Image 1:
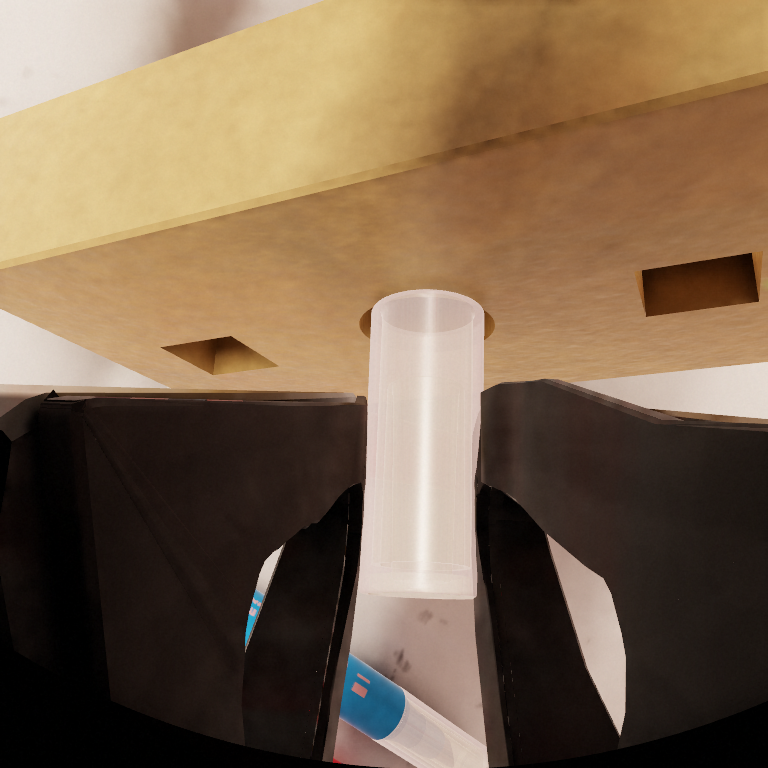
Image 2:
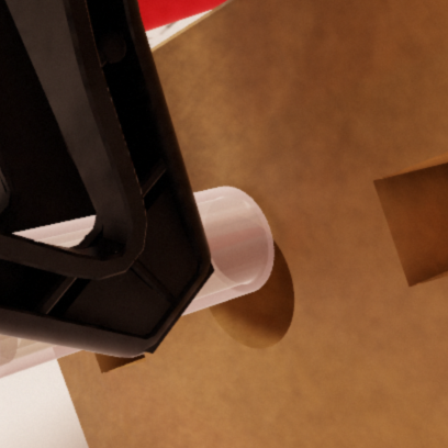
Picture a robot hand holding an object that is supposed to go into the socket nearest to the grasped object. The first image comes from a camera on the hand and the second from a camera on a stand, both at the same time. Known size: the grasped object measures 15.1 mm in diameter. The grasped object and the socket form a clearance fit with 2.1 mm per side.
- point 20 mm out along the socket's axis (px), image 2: (118, 324)
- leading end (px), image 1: (427, 314)
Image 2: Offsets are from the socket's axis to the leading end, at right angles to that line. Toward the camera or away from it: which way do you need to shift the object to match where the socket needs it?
Away
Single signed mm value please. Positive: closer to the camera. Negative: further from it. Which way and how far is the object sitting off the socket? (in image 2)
2.3
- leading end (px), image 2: (235, 239)
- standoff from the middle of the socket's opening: 0.10 cm
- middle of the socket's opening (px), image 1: (426, 327)
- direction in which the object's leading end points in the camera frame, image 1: [0.04, -0.94, 0.32]
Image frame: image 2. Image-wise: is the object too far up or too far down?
Too far up
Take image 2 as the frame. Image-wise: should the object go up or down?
Down
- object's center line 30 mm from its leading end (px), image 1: (422, 540)
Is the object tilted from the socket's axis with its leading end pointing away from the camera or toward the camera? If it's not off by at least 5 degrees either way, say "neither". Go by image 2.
neither
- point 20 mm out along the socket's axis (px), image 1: (424, 463)
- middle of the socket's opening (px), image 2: (244, 283)
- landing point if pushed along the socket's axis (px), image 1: (427, 307)
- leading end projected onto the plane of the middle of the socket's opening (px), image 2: (241, 238)
